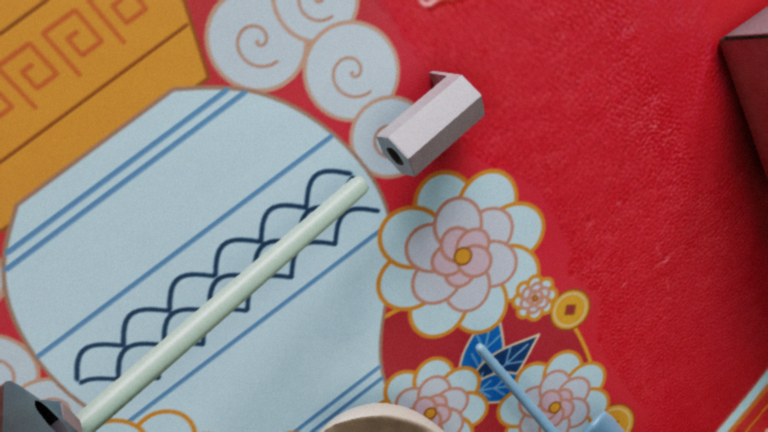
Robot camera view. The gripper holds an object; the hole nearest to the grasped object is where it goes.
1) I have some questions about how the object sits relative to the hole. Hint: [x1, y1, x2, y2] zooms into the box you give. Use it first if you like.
[290, 110, 410, 230]
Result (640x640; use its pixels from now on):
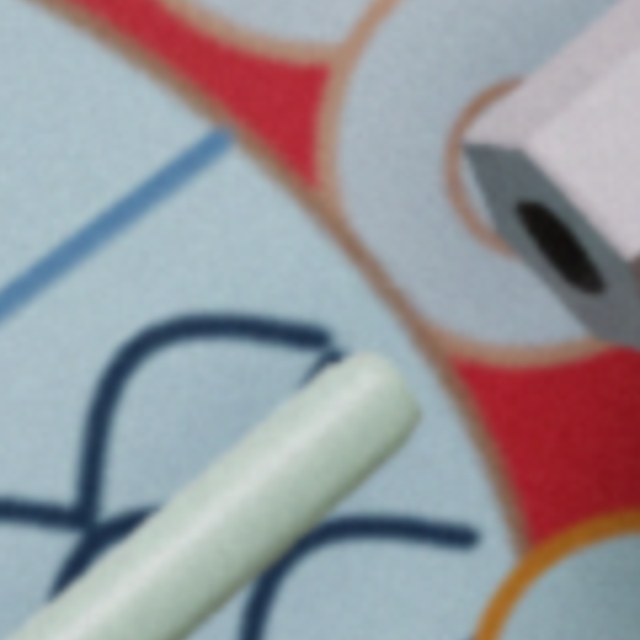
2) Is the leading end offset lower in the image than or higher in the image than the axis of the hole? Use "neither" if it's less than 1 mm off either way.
neither
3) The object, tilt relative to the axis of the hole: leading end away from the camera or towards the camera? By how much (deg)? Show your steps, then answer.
If it were straight, the object would be seen about 77° from end-on
It's seen about 62° from end-on
Its rear end leans 77 - 62 = 15° towards the camera, so its leading end points away from the camera
=> Away, 15 degrees
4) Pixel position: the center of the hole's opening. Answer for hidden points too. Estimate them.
(560, 247)
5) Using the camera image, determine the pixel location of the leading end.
(394, 381)
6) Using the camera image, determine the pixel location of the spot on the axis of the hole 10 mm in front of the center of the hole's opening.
(435, 355)
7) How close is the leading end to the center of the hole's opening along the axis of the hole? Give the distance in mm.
12.9 mm
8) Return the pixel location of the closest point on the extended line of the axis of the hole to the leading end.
(399, 386)
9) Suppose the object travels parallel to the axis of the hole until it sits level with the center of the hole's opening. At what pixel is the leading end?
(555, 243)
